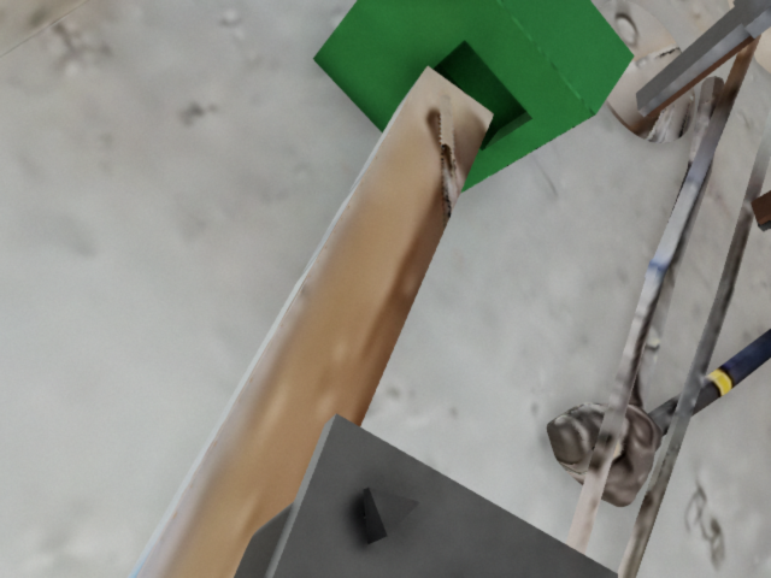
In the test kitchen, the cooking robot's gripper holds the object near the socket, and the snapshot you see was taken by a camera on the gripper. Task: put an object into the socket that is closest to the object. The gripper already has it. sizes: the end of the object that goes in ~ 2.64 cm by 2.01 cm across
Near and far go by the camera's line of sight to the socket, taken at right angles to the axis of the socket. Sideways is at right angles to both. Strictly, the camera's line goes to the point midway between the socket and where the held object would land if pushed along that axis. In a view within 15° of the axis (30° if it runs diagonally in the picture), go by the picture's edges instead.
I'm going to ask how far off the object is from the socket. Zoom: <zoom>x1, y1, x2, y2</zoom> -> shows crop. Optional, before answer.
<zoom>230, 0, 590, 360</zoom>
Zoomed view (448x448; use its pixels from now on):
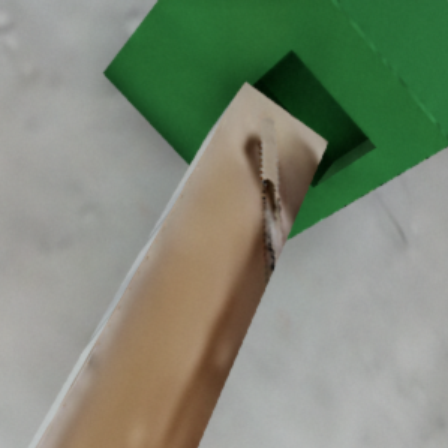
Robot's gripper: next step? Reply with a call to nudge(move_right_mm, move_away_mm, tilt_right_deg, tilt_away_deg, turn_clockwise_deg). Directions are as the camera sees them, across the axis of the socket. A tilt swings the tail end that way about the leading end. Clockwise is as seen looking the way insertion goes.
nudge(5.0, -5.1, -8, 7, 8)
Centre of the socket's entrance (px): (303, 123)
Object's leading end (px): (267, 135)
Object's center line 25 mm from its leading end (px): (234, 194)
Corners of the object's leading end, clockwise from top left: (246, 79), (328, 142), (287, 186), (210, 129)
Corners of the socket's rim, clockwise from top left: (235, 101), (291, 49), (376, 147), (313, 188)
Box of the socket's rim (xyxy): [235, 49, 376, 188]
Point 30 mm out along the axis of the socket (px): (246, 191)
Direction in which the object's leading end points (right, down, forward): [0.38, -0.73, 0.56]
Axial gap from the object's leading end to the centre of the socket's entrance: 7 mm
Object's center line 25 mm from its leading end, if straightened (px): (219, 192)
